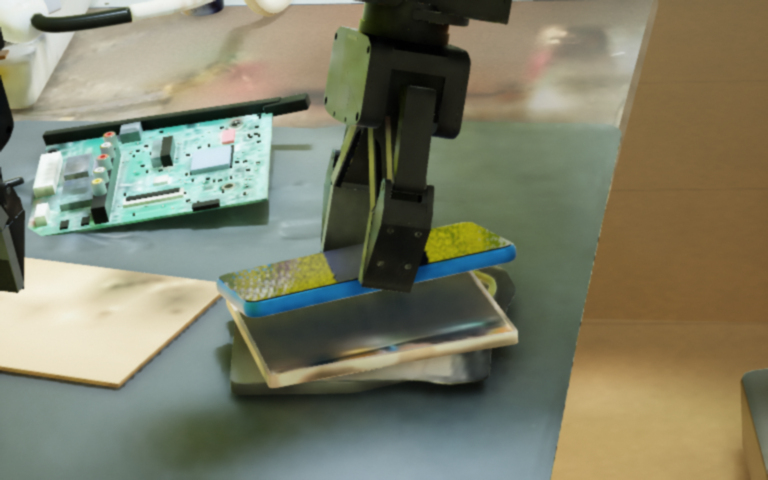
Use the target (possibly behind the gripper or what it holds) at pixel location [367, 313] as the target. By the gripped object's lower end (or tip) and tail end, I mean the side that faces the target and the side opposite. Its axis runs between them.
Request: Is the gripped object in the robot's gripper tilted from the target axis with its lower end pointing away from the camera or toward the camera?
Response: toward
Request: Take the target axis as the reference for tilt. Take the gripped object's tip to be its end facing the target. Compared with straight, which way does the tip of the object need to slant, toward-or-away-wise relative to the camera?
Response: Away from the camera
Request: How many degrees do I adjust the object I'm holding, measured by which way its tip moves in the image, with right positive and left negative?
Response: -4°
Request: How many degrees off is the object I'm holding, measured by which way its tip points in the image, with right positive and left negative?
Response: 4°
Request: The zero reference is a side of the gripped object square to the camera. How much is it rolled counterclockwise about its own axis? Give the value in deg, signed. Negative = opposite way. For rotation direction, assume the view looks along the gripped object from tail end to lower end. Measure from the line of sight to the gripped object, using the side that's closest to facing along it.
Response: 12
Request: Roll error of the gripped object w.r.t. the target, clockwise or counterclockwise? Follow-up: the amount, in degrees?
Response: counterclockwise, 1 degree
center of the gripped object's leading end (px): (365, 276)
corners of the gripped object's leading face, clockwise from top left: (216, 291), (475, 234), (520, 261), (246, 321)
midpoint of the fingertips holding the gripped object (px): (361, 289)
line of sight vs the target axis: 65 degrees
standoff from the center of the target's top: 22.4 mm
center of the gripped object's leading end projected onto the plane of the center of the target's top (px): (368, 315)
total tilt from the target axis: 12 degrees
